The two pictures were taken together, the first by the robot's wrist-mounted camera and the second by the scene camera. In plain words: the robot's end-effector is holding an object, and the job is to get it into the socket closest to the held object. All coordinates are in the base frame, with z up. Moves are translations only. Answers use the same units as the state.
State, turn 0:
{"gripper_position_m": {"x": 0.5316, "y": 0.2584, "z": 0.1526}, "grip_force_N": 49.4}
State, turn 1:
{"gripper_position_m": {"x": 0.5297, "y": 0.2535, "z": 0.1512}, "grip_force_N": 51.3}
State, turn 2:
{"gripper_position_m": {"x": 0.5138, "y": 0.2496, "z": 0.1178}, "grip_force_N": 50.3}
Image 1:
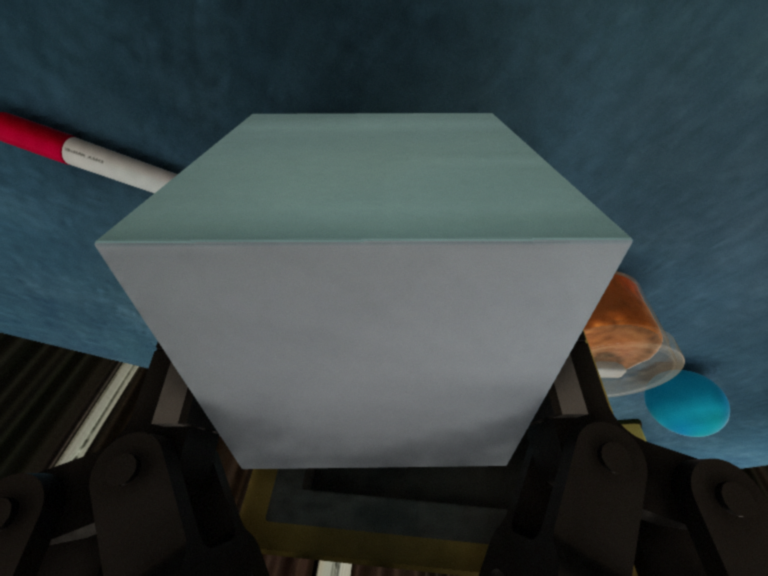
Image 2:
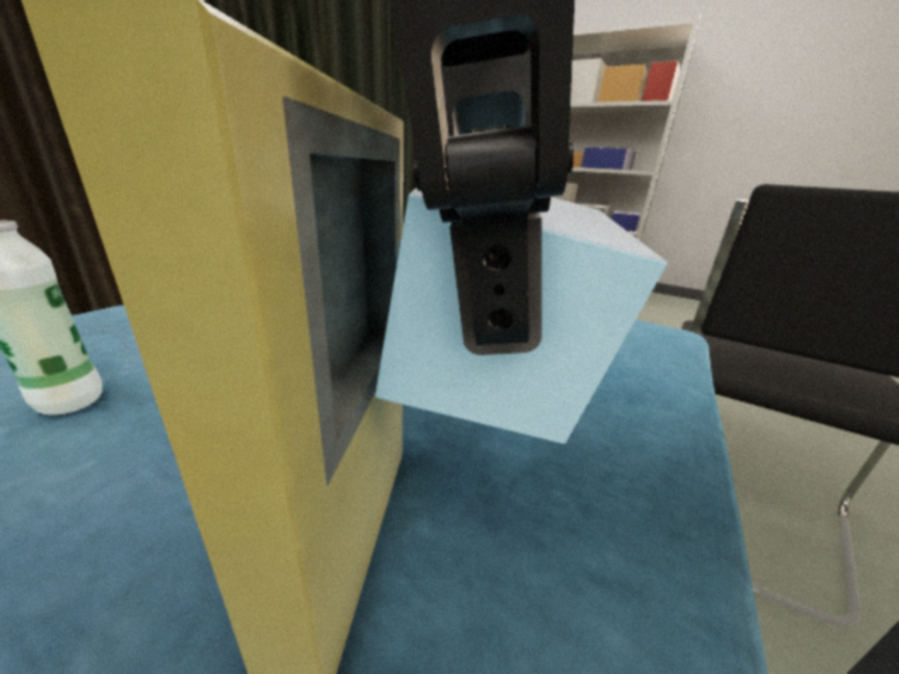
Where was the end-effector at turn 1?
{"x": 0.5297, "y": 0.2535, "z": 0.1512}
